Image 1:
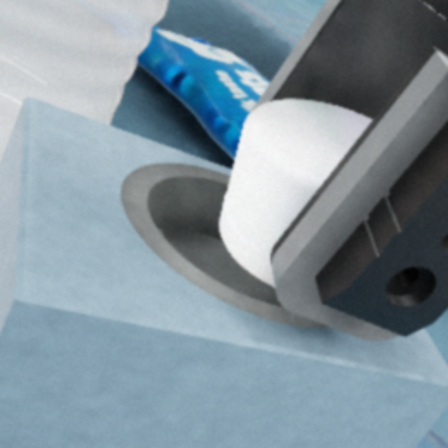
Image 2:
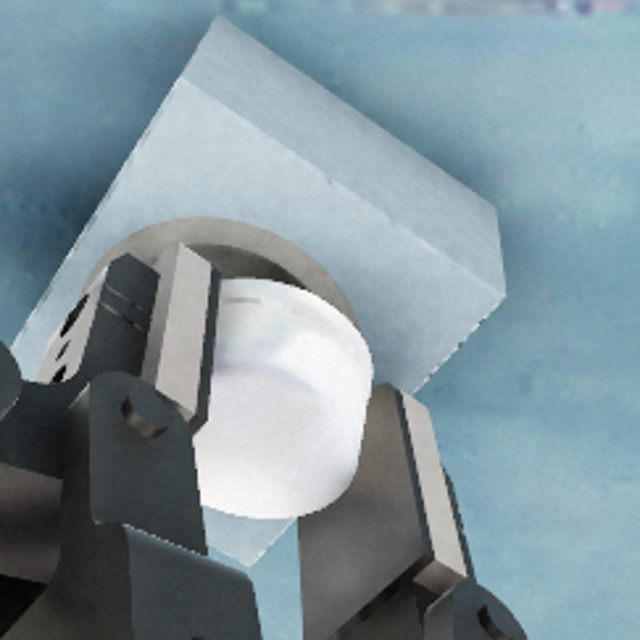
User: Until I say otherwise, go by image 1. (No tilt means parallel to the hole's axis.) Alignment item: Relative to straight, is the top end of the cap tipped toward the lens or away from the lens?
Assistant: The top end is tipped 9° toward the lens.

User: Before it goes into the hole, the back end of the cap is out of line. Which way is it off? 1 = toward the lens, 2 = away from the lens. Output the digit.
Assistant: 1

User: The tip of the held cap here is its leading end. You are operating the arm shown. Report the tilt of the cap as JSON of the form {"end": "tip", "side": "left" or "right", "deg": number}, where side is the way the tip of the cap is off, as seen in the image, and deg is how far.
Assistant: {"end": "tip", "side": "right", "deg": 8}

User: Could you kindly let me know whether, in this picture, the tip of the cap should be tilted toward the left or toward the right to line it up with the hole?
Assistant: The tip should be tilted toward the left.

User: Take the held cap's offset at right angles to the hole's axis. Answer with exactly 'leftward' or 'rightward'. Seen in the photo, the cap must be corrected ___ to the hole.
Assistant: leftward

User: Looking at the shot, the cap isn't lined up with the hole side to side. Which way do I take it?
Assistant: Left

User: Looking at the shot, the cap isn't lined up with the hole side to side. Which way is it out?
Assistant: Right

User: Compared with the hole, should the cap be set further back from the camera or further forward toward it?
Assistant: Further back

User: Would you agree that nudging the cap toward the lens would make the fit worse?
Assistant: Yes

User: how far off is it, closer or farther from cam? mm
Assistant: closer, 1 mm
